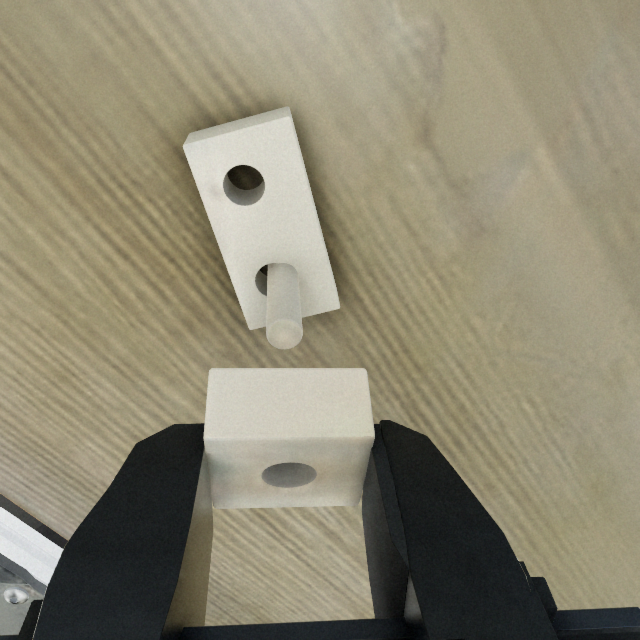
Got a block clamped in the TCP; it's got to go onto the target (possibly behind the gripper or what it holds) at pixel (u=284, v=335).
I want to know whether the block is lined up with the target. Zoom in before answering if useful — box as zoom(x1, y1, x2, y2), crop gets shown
zoom(150, 270, 400, 520)
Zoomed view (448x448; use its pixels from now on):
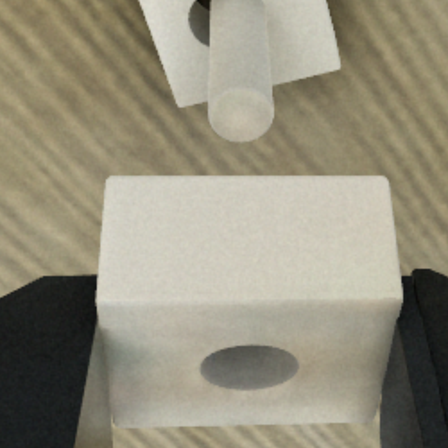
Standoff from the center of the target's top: 30.4 mm
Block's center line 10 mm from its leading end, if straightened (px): (247, 305)
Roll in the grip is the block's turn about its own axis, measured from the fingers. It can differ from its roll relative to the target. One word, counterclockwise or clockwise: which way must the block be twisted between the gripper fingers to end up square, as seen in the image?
counterclockwise
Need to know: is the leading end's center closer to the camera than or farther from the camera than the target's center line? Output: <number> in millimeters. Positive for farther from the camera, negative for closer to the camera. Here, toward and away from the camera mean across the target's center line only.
-0.8
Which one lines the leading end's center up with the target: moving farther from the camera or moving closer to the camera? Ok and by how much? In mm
0.8 mm farther
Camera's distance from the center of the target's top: 15.1 cm
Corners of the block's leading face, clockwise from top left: (102, 172), (392, 171), (363, 309), (121, 312)
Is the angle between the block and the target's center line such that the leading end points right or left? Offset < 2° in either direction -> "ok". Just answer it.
ok
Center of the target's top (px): (241, 117)
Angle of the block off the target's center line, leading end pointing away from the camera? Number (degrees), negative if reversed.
-20
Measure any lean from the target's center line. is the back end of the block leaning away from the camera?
yes
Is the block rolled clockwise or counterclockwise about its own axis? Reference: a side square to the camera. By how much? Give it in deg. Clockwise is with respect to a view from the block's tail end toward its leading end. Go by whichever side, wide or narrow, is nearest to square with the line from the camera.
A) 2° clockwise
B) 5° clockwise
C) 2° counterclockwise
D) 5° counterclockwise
A
